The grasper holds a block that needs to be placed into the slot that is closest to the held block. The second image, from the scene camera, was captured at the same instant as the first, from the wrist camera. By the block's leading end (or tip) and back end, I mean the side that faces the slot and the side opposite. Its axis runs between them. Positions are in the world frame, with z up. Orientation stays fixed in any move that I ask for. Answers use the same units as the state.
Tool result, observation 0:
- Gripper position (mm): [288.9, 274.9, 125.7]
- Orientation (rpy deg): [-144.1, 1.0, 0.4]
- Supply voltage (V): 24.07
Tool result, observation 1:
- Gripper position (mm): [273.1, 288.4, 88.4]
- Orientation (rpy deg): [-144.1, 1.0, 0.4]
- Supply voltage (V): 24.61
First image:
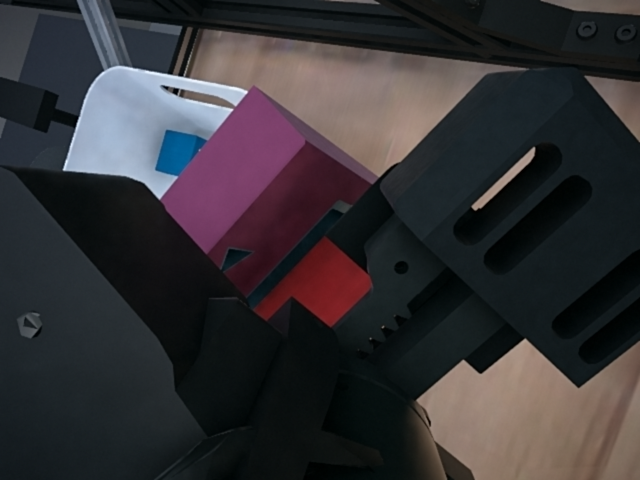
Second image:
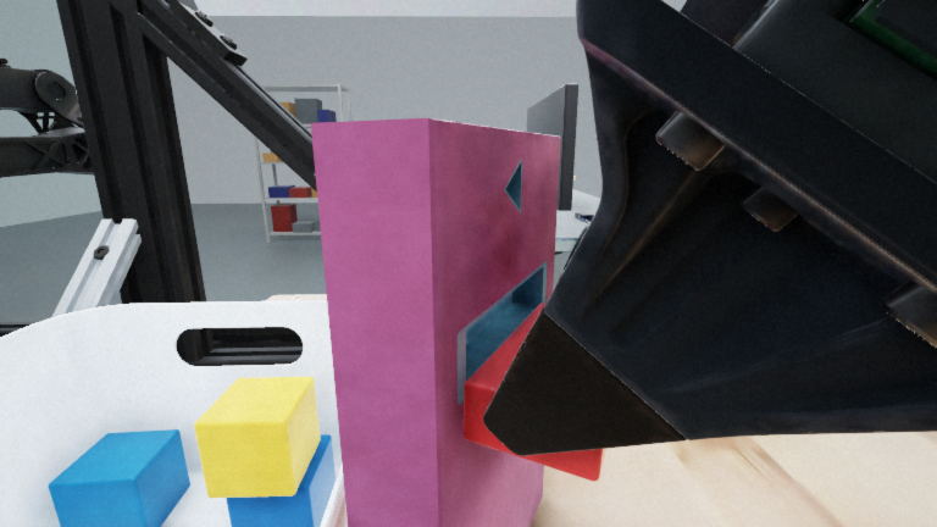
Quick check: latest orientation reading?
[-144.1, 1.0, 0.4]

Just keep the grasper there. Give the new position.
[273.1, 288.4, 88.4]
